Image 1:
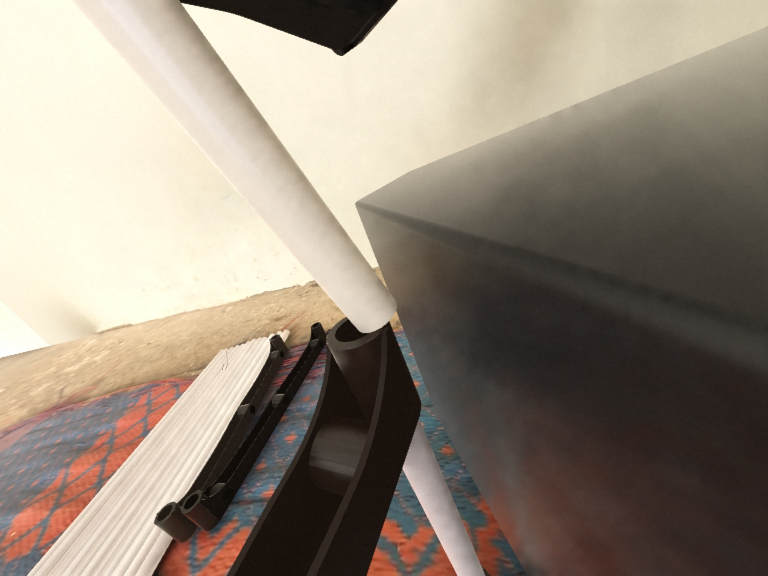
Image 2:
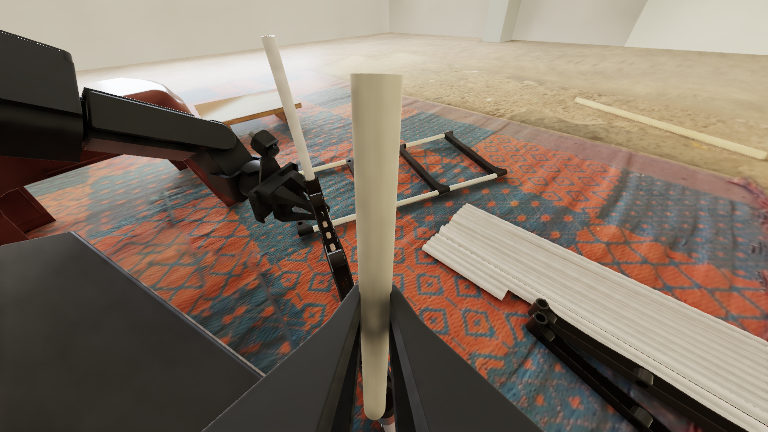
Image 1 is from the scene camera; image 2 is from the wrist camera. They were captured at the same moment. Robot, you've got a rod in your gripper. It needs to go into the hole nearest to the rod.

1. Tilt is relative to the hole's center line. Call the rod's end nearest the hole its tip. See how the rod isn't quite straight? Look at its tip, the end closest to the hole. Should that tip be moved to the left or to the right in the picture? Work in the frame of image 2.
Right
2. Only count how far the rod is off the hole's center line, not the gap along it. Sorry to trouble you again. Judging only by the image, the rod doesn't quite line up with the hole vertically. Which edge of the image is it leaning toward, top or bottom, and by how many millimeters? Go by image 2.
Bottom, 4.5 mm
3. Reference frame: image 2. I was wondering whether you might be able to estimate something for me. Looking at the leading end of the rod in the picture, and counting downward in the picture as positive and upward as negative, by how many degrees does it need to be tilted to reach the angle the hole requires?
-13°
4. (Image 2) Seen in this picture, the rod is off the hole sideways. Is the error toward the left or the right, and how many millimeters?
Toward the left, 6.0 mm
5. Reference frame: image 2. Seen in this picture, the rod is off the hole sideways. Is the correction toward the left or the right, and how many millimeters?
Toward the right, 6.0 mm
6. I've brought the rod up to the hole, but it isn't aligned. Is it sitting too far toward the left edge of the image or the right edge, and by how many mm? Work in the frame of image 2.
The left edge, 6.0 mm
